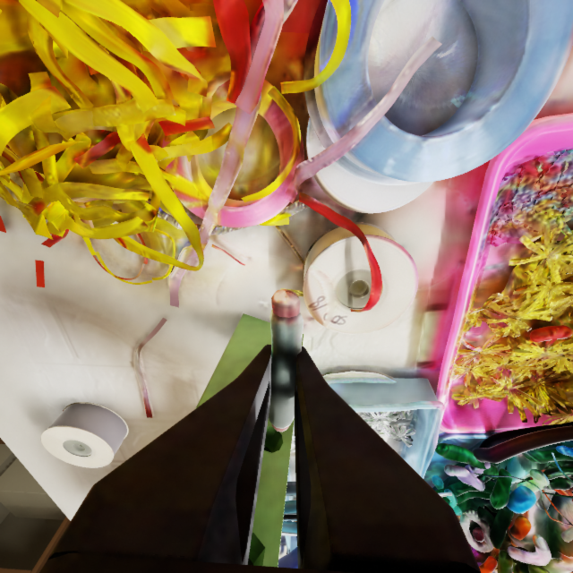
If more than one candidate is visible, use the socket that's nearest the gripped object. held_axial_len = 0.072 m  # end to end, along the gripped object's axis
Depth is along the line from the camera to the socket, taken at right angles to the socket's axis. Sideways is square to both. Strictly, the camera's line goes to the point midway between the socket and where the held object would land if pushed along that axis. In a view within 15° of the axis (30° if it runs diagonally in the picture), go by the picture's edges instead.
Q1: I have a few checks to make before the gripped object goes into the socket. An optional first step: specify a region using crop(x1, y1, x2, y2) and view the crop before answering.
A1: crop(230, 360, 380, 510)
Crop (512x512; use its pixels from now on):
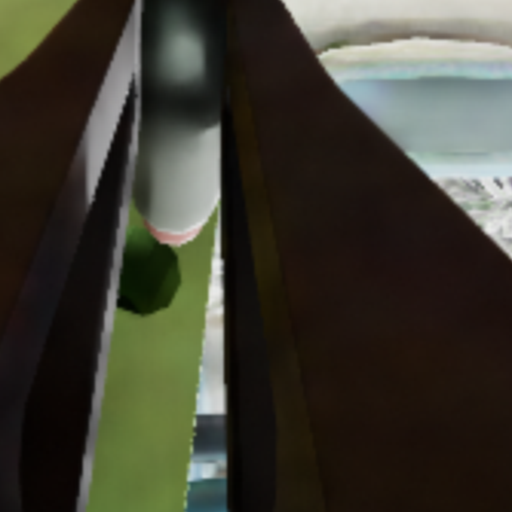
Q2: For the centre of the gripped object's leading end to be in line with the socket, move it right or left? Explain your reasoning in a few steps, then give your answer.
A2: Leading end at (173, 227), socket at (139, 269)
Gap along the axis ≈ 10.8 mm
Pushed straight in, it lands at (150, 270)
Its miss has a component of 11.1 px right
Scale that way ≈ 7.22 px/mm
Offset = 11.1 / 7.22 = 1.5 mm
Final answer: left
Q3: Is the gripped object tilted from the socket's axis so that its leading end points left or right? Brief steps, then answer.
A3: Leading end at (173, 227)
30 mm back along its center line: (180, 68)
If it were straight, that would be at (246, 84)
The difference has a component of 66.2 px left
At about 8.36 px/mm, that's 66.2 / 8.36 = 7.9 mm
Its rear end leans asin(7.9 / 30) = 15° that way, so its leading end points right
Final answer: right
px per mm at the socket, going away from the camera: 6.6
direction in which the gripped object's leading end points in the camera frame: [-0.04, 0.89, 0.45]
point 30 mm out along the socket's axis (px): (205, 137)
